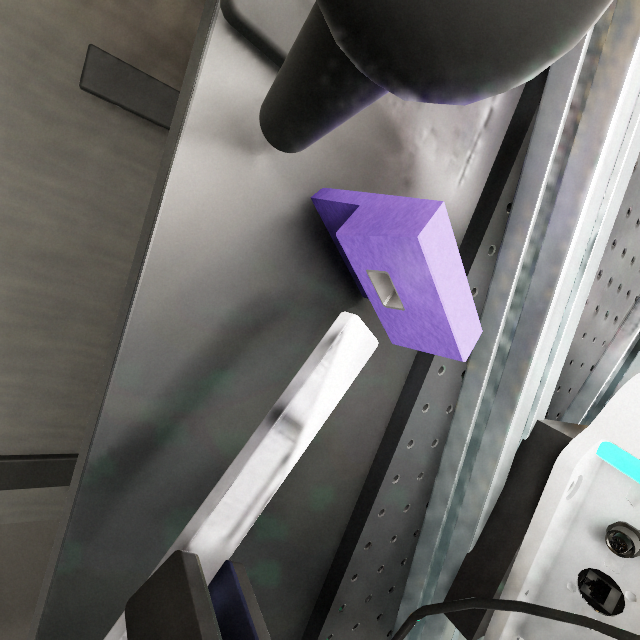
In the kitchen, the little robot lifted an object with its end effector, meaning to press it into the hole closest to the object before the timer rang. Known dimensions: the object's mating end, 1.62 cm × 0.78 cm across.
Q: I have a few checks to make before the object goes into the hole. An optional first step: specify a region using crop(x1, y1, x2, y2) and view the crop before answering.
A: crop(210, 240, 460, 490)
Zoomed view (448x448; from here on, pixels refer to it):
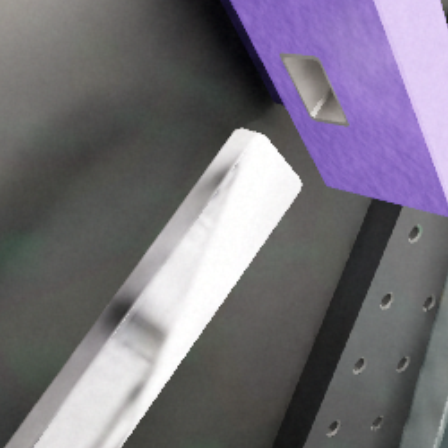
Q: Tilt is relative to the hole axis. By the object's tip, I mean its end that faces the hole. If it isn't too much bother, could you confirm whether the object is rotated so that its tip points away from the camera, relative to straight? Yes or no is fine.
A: No
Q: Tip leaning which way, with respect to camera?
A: Toward the camera.
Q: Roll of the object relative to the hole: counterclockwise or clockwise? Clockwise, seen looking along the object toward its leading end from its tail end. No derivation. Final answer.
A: Counterclockwise
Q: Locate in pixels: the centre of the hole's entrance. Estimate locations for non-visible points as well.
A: (314,90)
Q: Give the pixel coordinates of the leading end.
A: (273,151)
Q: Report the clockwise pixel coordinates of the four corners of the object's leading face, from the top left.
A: (237,123), (262,130), (308,179), (282,170)
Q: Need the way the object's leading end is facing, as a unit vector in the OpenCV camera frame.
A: [0.59, -0.79, 0.19]
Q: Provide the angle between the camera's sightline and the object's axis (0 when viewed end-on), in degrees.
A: 76°
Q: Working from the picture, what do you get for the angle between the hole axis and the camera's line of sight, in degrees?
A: 58°
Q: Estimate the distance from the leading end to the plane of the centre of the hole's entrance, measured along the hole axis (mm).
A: 16 mm
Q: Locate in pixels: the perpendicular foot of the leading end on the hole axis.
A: (271,149)
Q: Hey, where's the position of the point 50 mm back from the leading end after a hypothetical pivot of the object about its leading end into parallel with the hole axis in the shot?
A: (110,373)
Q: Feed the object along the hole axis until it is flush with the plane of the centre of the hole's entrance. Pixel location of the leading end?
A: (316,92)
